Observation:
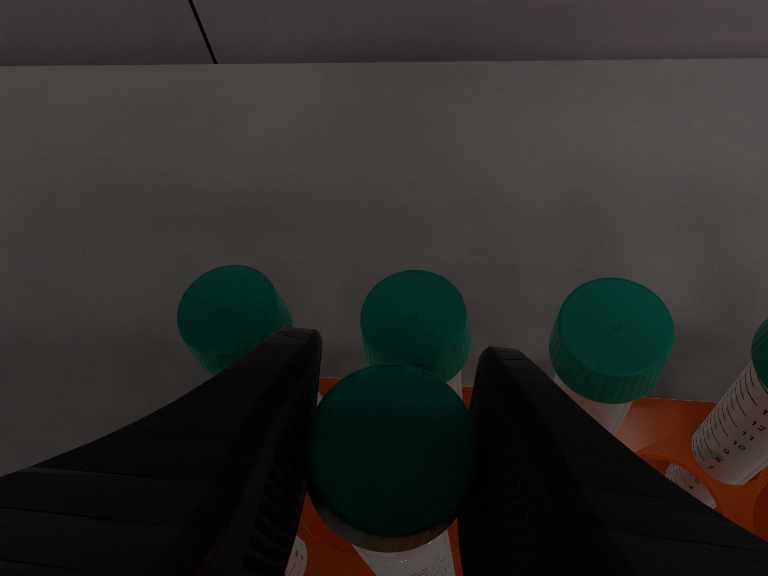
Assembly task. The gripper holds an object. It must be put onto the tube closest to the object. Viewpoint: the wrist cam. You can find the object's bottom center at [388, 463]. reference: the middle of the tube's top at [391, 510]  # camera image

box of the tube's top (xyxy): [341, 460, 442, 564]
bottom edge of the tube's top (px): [392, 564]
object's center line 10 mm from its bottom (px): [392, 446]
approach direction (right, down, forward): [0.12, 0.50, 0.86]
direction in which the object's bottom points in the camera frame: [-0.04, 0.42, 0.91]

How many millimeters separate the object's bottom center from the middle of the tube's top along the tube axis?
Hard to tell when looking along the axis: roughly 22 to 35 mm. A look from the side would help.
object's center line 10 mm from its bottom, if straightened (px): [378, 439]
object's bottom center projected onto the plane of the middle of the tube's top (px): [407, 511]

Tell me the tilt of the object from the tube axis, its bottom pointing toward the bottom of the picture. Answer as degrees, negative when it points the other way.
-5

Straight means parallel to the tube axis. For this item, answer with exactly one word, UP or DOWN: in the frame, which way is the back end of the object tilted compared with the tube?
DOWN

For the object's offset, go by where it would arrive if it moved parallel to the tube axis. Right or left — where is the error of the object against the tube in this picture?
Right

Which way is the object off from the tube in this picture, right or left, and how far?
Right, 2.5 mm

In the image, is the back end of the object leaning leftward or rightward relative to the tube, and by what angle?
Rightward, 9°

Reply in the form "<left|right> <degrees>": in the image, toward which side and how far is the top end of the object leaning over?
right 9
